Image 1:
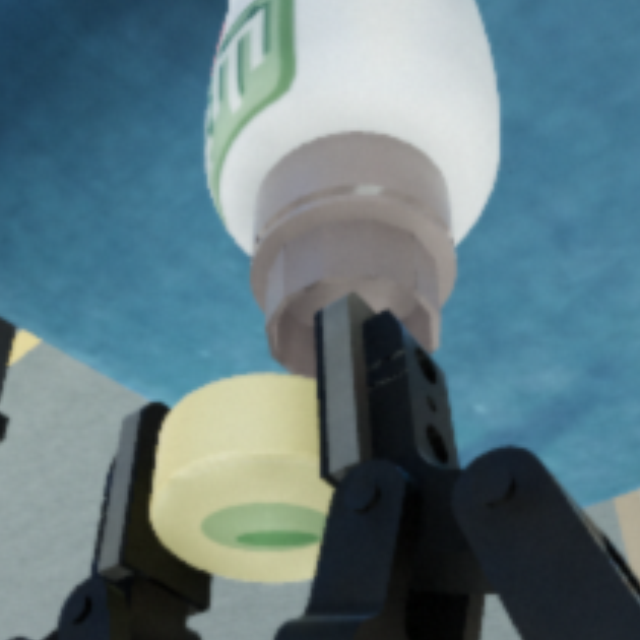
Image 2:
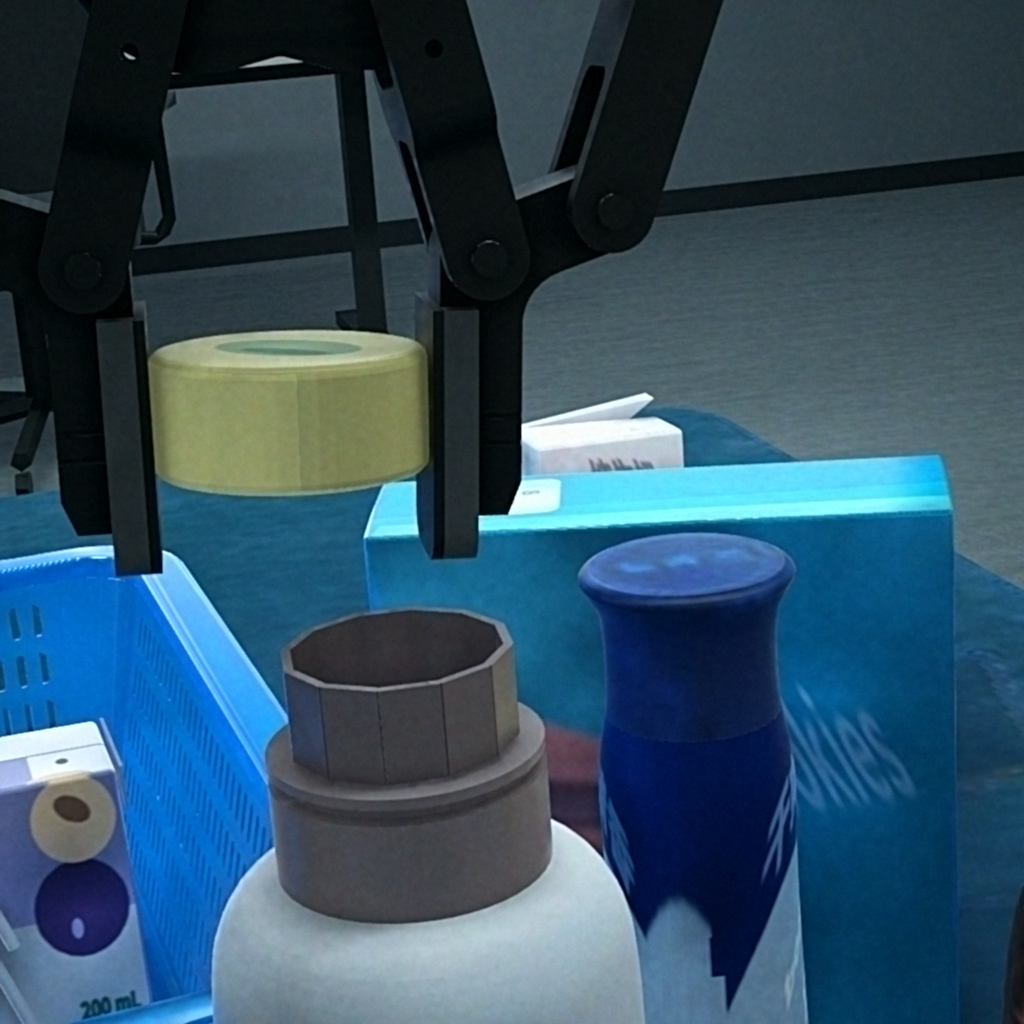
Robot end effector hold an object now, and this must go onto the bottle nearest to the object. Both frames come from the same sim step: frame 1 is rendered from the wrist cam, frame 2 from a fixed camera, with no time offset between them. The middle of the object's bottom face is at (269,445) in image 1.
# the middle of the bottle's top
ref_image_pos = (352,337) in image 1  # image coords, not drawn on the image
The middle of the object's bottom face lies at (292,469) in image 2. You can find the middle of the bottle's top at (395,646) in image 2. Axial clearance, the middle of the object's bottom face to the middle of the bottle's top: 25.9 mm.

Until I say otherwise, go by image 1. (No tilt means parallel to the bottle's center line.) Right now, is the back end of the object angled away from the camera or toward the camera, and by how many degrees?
Toward the camera, 5.2 degrees
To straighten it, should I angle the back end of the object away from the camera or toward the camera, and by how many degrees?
Away from the camera, 5.2 degrees
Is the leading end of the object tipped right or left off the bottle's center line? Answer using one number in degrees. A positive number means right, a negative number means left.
-0.8
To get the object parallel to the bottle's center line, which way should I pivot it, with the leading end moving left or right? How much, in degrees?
0.8 deg right
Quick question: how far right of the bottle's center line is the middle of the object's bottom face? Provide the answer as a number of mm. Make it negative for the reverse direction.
-15
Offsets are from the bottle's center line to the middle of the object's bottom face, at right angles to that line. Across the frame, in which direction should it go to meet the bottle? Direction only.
right
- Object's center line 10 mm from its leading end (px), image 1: (268,489)
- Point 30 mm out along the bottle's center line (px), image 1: (354,467)
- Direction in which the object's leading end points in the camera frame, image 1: [0.04, -0.81, 0.58]
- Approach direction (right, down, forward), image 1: [0.05, -0.86, 0.50]
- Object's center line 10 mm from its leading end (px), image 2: (290,401)
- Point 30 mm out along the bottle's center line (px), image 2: (377,450)
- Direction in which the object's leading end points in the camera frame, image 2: [0.02, 0.98, 0.22]
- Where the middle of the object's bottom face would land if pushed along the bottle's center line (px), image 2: (310,634)
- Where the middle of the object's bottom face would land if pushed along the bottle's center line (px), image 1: (274,334)
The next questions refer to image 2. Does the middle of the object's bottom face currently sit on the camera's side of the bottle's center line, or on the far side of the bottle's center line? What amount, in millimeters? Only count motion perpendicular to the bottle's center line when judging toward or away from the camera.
9 mm to the far side
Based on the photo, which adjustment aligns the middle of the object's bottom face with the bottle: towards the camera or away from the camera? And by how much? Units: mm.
9 mm towards
